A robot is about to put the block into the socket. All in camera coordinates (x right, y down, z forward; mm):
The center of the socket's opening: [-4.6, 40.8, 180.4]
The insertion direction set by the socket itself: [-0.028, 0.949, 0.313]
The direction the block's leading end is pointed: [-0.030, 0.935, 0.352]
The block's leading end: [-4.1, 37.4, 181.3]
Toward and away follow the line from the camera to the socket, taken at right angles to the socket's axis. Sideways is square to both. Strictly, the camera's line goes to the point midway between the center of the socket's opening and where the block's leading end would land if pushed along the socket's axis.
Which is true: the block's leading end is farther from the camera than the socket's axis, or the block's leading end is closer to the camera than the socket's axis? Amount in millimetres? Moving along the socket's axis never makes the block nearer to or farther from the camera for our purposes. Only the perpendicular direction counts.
farther, 2 mm

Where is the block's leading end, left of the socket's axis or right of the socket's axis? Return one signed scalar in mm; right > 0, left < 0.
0

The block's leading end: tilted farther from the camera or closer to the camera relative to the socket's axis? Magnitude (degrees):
farther, 2°
